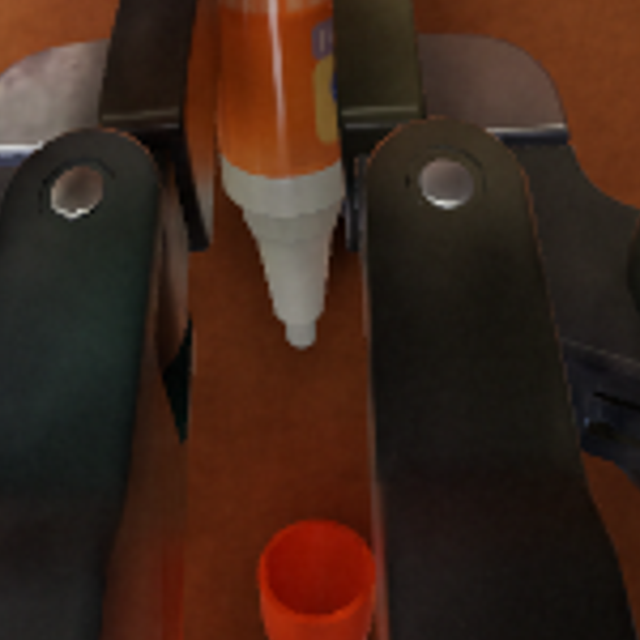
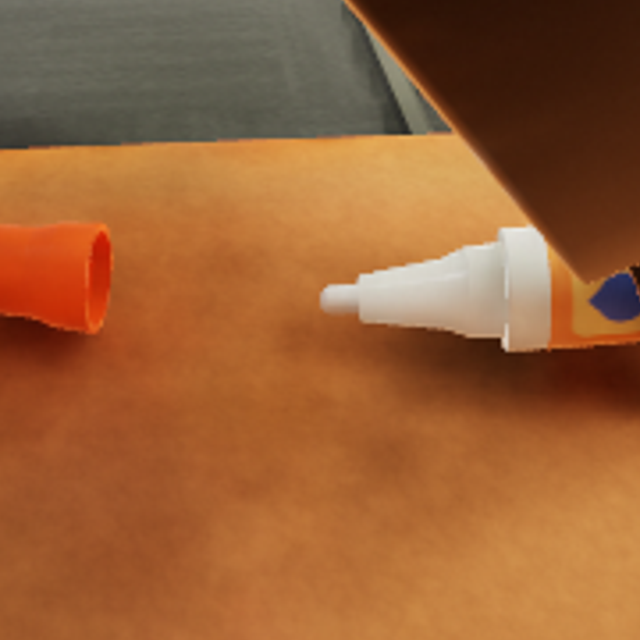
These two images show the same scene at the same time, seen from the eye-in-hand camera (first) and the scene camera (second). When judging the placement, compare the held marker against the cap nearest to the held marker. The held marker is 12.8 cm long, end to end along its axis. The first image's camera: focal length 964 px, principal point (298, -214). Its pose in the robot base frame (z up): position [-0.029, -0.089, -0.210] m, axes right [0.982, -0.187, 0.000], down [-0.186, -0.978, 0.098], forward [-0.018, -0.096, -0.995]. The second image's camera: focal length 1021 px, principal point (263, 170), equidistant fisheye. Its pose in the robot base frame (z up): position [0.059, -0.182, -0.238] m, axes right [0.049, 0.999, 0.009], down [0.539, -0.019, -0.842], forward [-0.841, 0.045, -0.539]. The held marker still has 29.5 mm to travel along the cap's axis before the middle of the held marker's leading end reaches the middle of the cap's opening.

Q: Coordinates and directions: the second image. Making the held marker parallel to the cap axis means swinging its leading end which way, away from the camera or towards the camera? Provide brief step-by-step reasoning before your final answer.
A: If it were straight, the held marker would be seen about 89° from end-on
It's seen about 85° from end-on
Its rear end leans 89 - 85 = 4° towards the camera, so its leading end points away from the camera
=> Towards
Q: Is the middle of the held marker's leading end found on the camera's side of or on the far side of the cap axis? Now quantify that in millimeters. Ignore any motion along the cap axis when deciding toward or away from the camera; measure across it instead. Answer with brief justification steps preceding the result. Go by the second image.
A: The second image: leading end at (321, 300), cap at (99, 278)
The first image: leading end at (301, 341), cap at (316, 567)
Let g be the gap along the axis, d the offset away from the second image's camera, and s the offset downward in the second image
s ≈ 0.5 mm
In the second image it looks 29.1 mm out along the axis: 0.97 g + 0.24 d = 29.1
In the first image it looks -1.0 mm across the axis (right is positive): -0.76 d + 0.65 s = -1.0
Solving: g = 29.6 mm, d = 1.7 mm
=> Far side, 1.7 mm
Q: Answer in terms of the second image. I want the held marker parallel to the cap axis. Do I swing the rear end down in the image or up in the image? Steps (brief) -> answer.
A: Leading end at (321, 300)
30 mm back along its center line: (549, 286)
If it were straight, that would be at (546, 315)
The difference has a component of 28.2 px up in the image
At about 7.59 px/mm, that's 28.2 / 7.59 = 3.7 mm
Its rear end leans asin(3.7 / 30) = 7° that way, so its leading end points down in the image
=> Down
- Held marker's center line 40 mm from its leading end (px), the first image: (281, 51)
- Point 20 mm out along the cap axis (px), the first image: (311, 420)
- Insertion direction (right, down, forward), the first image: [0.03, 0.99, 0.10]
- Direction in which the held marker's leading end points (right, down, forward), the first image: [0.06, 0.97, 0.23]
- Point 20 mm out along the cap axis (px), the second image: (248, 291)
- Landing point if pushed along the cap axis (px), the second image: (101, 282)
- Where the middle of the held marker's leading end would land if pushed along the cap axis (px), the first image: (308, 557)
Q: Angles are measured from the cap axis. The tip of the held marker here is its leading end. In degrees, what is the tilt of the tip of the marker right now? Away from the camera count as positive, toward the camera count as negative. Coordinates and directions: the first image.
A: +8°
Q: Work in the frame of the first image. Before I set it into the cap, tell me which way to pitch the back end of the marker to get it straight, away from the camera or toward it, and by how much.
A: Away from the camera by 8°
